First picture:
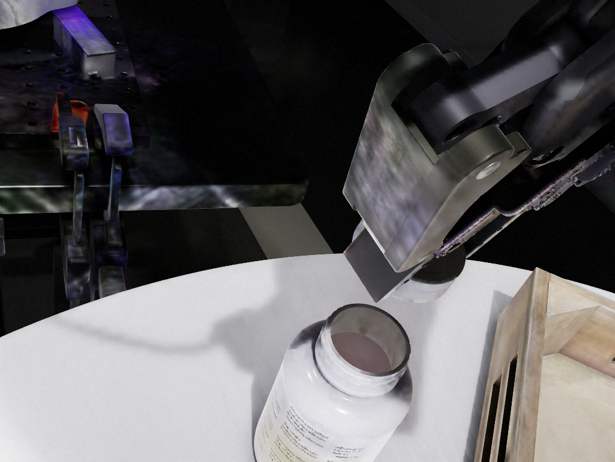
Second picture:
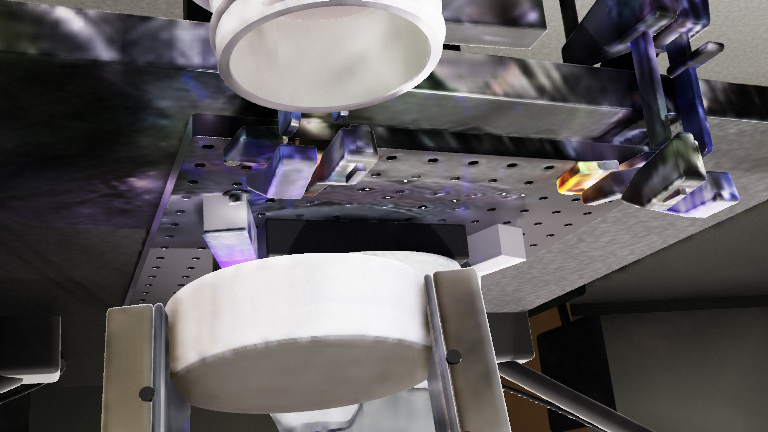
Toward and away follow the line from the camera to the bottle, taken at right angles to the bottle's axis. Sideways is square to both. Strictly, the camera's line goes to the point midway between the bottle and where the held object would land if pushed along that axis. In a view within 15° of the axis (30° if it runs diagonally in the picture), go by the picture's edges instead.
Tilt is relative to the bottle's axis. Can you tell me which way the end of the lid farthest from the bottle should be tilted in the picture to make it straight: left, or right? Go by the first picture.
Left
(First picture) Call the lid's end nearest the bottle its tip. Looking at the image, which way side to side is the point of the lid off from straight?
Left
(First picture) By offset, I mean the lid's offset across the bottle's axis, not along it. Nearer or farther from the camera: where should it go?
nearer
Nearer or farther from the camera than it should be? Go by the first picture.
farther
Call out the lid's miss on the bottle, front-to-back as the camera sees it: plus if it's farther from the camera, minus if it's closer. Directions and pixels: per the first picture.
+10.6 mm
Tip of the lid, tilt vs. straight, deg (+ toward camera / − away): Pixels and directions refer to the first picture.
-3°
